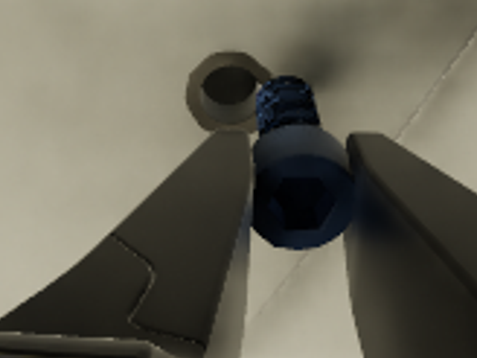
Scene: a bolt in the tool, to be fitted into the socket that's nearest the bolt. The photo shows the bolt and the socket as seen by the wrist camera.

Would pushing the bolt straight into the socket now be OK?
Not yet. Tilt the bolt's tail end 2.1° right and 7.4° toward the camera, pivoting on its leading end. Shift the bolt 7 mm left and 1 mm toward the camera. Then push it straight in.
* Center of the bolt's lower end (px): [284, 100]
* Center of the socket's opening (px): [230, 95]
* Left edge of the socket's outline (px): [199, 101]
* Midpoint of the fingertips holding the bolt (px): [283, 172]
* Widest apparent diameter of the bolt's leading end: 59 px
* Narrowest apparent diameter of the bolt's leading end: 53 px
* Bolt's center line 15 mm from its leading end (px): [292, 150]
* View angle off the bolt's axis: 24.8°
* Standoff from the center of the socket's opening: 2 mm
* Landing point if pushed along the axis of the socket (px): [283, 95]
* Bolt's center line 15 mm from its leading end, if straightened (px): [294, 135]
